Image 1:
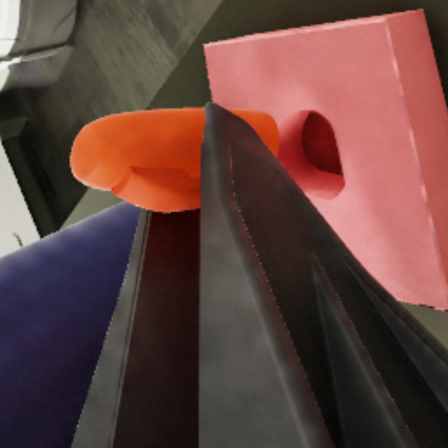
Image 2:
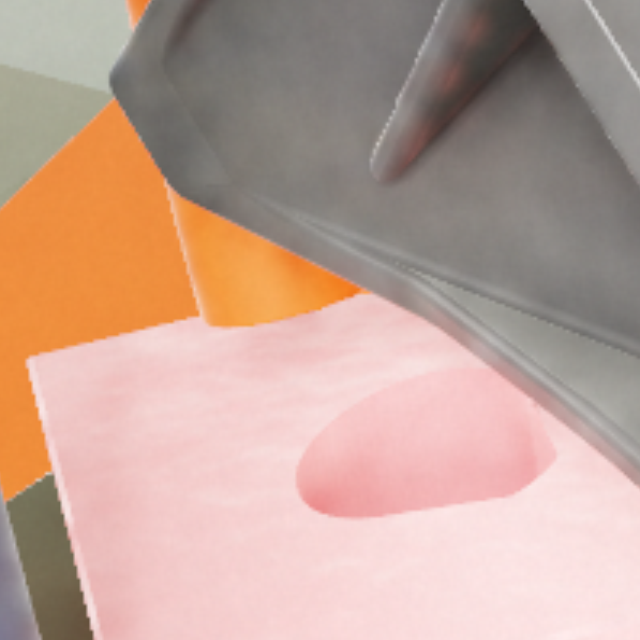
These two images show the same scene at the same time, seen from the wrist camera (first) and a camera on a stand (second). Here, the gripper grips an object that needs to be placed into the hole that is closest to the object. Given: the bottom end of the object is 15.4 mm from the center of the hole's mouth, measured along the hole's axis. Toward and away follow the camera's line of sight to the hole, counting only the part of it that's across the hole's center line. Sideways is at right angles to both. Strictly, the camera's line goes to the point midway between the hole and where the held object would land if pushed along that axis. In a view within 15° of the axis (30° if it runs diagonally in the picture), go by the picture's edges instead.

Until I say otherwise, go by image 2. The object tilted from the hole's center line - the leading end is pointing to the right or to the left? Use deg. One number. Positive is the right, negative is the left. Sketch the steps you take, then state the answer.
Leading end at (320, 285)
10 mm back along its center line: (292, 173)
If it were straight, that would be at (300, 182)
The difference has a component of 6.3 px to the left
At about 11.76 px/mm, that's 6.3 / 11.76 = 0.5 mm
Its back end leans asin(0.5 / 10) = 3° that way, so its leading end points to the right
So: 3
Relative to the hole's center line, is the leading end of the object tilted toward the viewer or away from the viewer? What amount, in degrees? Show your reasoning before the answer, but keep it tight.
If it were straight, the object would be seen about 62° from end-on
It's seen about 77° from end-on
Its back end leans 77 - 62 = 15° away from the viewer, so its leading end points toward the viewer
So: Toward, 15°
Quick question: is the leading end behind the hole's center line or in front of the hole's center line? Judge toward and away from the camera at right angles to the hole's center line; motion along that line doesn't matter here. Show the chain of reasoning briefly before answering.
Image 2: leading end at (320, 285), hole at (423, 443)
Image 1: leading end at (251, 153), hole at (305, 153)
Let g be the gap along the axis, d the offset away from image 2's camera, and s the offset to the right in image 2
s ≈ -6.4 mm
In image 2 it looks 15.0 mm out along the axis: 0.85 g + 0.52 d + 0.01 s = 15.0
In image 1 it looks -6.3 mm across the axis (down is positive): -0.87 d + 0.5 s = -6.3
Solving: g = 15.5 mm, d = 3.6 mm
So: Behind
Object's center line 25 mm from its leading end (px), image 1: (181, 154)
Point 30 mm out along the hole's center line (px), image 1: (237, 191)
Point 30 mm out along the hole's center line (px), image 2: (370, 138)
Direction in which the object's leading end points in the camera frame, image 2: [0.22, 0.92, 0.33]
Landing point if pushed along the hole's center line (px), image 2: (348, 436)
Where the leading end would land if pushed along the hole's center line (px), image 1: (284, 137)
